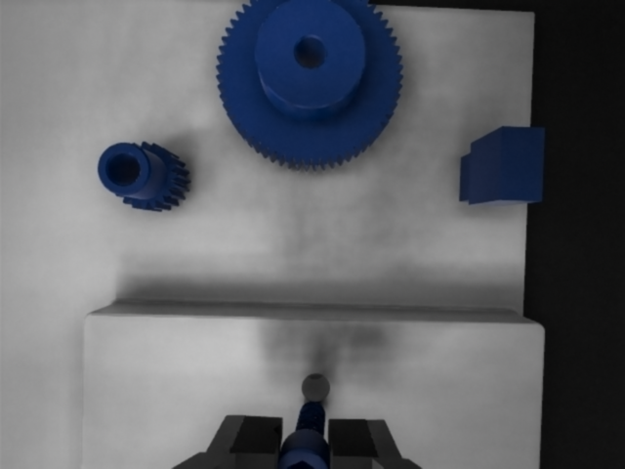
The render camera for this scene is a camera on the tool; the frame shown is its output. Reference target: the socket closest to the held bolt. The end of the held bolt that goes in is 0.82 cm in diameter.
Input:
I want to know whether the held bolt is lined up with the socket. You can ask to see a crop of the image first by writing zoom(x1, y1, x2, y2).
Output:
zoom(240, 329, 380, 469)
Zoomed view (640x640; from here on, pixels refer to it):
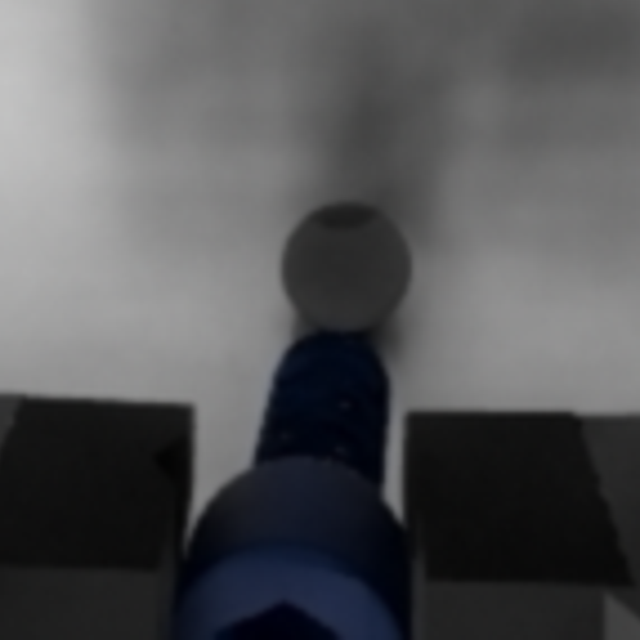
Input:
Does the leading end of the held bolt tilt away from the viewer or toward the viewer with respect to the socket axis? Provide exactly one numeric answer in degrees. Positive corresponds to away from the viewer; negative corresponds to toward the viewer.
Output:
6
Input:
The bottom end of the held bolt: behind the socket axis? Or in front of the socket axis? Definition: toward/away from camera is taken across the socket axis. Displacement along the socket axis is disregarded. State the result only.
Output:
Behind
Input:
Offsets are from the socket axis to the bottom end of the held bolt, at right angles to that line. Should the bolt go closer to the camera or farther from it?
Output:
Closer
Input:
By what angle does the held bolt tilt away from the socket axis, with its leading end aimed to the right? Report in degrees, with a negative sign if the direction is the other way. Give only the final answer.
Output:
6
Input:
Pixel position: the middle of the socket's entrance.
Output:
(346, 267)
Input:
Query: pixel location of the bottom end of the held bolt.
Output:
(332, 387)
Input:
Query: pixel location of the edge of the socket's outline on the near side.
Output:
(343, 203)
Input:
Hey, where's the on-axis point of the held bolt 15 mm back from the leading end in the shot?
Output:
(310, 520)
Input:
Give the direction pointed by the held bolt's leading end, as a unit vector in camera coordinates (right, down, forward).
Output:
[0.08, 0.09, 0.99]
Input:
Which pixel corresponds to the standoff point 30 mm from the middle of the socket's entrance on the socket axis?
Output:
(366, 603)
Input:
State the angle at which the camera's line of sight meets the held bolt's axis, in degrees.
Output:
27
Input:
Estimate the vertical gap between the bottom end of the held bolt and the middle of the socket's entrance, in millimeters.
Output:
1.4
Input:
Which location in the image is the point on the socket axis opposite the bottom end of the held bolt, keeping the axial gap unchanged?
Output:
(347, 278)
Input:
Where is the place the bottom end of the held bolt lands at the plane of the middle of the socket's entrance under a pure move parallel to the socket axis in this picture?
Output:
(331, 375)
